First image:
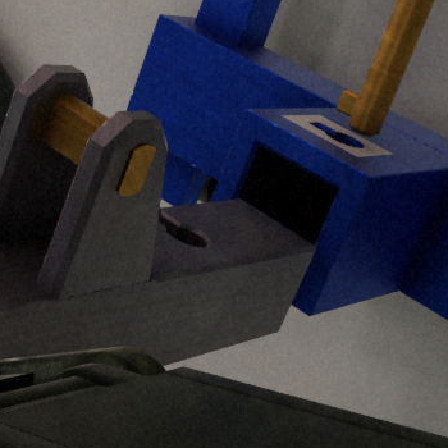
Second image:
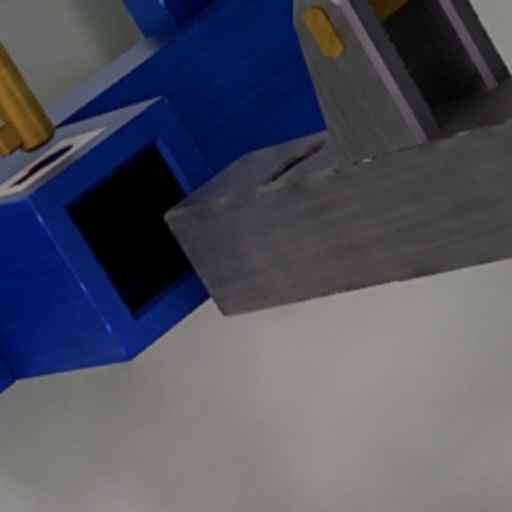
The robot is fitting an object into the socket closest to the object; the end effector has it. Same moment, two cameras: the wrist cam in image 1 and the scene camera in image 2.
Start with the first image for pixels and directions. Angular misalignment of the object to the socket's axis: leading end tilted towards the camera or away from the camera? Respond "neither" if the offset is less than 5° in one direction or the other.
neither

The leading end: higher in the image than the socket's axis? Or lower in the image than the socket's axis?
lower

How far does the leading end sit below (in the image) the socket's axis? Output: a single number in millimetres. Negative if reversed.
10.1

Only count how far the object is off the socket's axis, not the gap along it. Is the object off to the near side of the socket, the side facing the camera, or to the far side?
near

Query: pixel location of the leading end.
(259, 264)

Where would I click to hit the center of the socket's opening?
(277, 211)

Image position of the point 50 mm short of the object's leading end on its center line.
(94, 298)

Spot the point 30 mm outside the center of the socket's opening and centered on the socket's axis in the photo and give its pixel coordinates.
(189, 223)

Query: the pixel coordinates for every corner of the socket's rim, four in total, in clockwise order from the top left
(256, 142), (338, 189), (298, 281), (220, 231)

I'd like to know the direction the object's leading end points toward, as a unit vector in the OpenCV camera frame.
[0.64, -0.06, 0.76]

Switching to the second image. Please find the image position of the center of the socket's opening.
(147, 227)

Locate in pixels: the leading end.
(233, 236)

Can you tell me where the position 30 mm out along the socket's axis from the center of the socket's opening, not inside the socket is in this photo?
(242, 204)

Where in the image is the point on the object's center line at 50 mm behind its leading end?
(408, 191)

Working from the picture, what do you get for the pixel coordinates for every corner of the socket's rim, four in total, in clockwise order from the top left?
(67, 207), (158, 139), (224, 246), (135, 317)

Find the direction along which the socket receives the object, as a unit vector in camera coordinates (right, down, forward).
[-0.52, 0.07, 0.85]

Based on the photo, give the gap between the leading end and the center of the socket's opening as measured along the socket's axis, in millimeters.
11.1 mm

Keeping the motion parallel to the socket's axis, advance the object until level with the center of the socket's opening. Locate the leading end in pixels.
(198, 244)

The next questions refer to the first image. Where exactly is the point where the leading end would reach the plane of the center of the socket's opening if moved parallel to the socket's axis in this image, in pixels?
(289, 258)
